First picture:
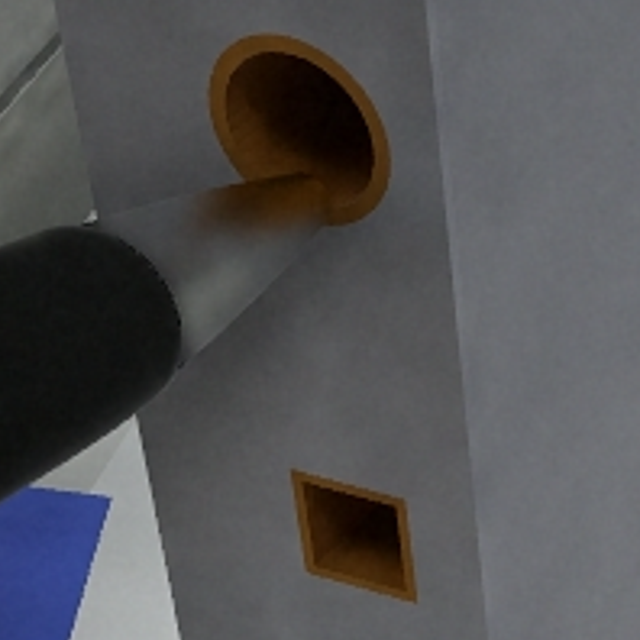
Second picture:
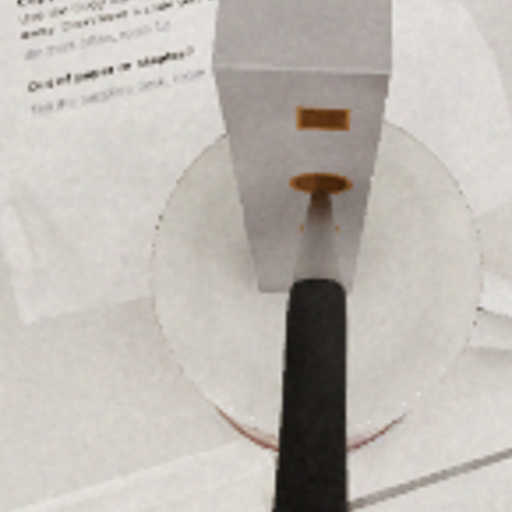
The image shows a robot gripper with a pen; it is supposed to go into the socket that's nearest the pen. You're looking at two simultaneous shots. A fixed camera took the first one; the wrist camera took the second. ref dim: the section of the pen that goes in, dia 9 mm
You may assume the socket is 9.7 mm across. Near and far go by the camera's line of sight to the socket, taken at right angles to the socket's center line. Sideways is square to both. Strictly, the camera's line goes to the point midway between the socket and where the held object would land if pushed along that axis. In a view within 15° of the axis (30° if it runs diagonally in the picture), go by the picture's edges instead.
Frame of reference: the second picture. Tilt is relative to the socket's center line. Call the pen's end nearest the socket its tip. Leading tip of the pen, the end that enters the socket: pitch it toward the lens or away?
Toward the lens

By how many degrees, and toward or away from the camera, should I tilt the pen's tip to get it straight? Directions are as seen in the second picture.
7 degrees, toward the camera.

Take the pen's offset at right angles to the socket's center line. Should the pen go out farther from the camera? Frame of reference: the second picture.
No
